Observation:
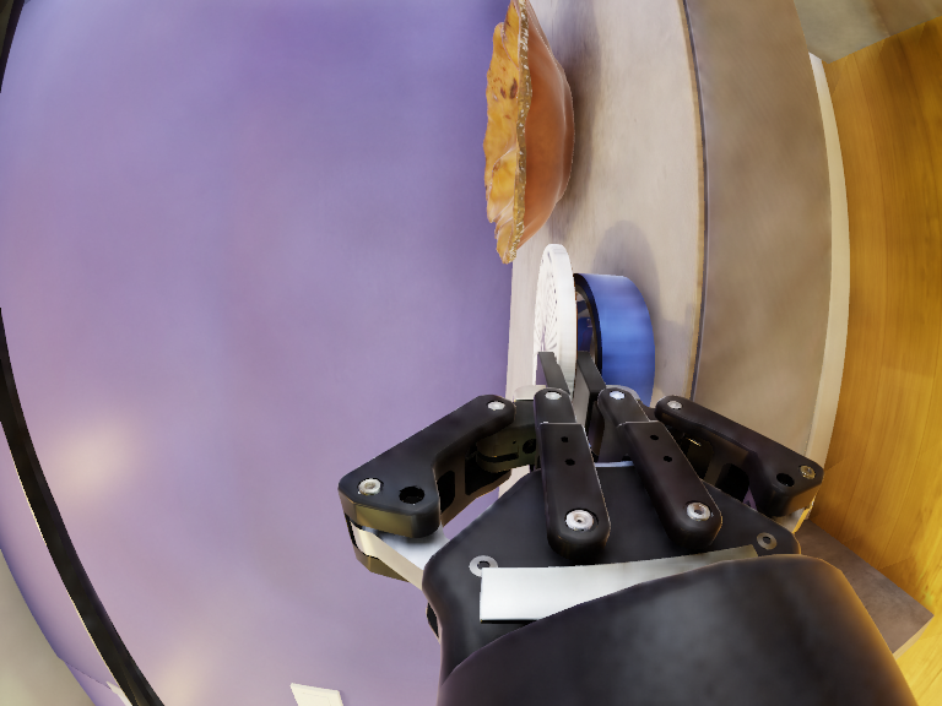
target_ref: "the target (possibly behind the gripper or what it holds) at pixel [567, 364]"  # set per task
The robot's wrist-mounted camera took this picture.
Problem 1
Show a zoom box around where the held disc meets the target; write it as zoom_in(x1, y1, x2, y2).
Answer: zoom_in(420, 200, 860, 640)
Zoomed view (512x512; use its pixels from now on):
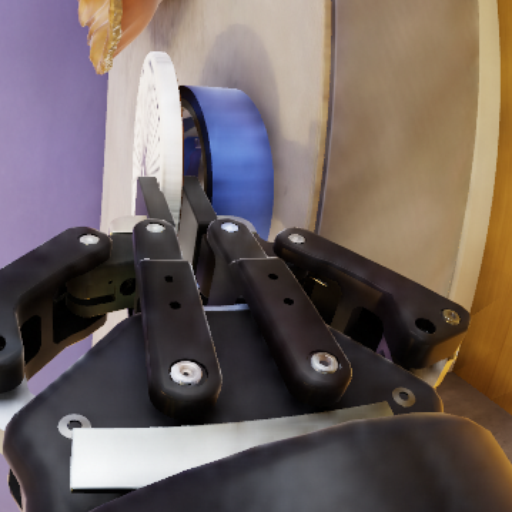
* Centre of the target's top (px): (172, 191)
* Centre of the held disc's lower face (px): (161, 173)
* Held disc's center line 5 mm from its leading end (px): (149, 172)
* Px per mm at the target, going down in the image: 2.2
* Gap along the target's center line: 7 mm
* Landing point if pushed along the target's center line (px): (175, 173)
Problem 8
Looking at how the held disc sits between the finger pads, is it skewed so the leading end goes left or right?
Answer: Right
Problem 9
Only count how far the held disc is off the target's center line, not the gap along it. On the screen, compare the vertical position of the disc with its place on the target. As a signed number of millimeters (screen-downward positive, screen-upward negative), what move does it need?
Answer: +8 mm
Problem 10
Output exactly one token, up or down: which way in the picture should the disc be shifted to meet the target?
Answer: down
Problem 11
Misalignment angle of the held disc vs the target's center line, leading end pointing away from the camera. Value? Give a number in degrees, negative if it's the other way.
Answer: -7
